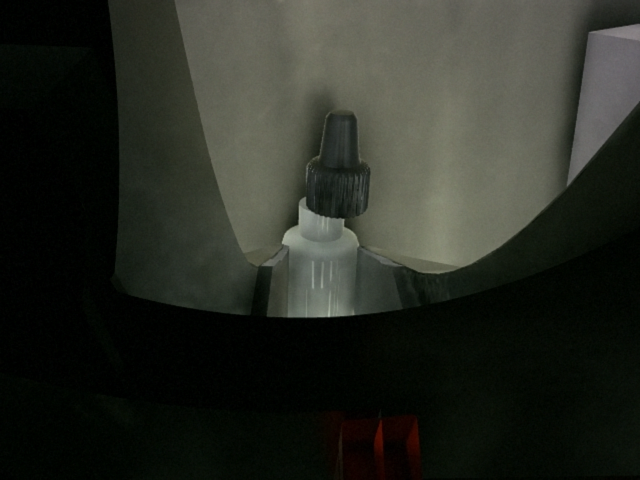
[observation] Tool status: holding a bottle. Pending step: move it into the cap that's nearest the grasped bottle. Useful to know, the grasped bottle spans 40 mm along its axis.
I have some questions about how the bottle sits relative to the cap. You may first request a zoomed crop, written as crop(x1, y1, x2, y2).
crop(210, 170, 420, 380)
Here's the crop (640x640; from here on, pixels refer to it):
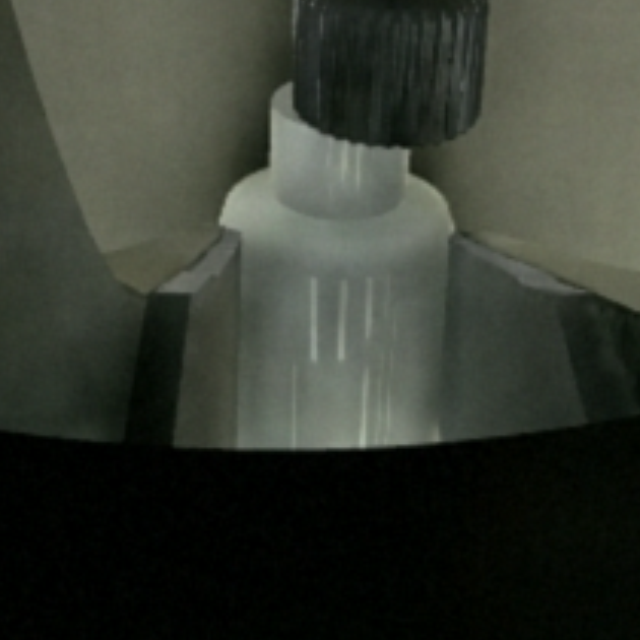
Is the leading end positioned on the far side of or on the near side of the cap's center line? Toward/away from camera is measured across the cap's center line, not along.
Far side
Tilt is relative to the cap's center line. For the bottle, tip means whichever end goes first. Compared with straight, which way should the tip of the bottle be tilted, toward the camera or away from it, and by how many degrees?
Toward the camera, 2°
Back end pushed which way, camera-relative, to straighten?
Away from the camera.
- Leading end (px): [342, 102]
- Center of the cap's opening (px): [385, 110]
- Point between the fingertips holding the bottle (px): [338, 214]
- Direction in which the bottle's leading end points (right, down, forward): [0.04, -0.88, -0.47]
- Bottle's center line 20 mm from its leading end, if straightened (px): [333, 299]
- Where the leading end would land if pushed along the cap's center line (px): [342, 99]
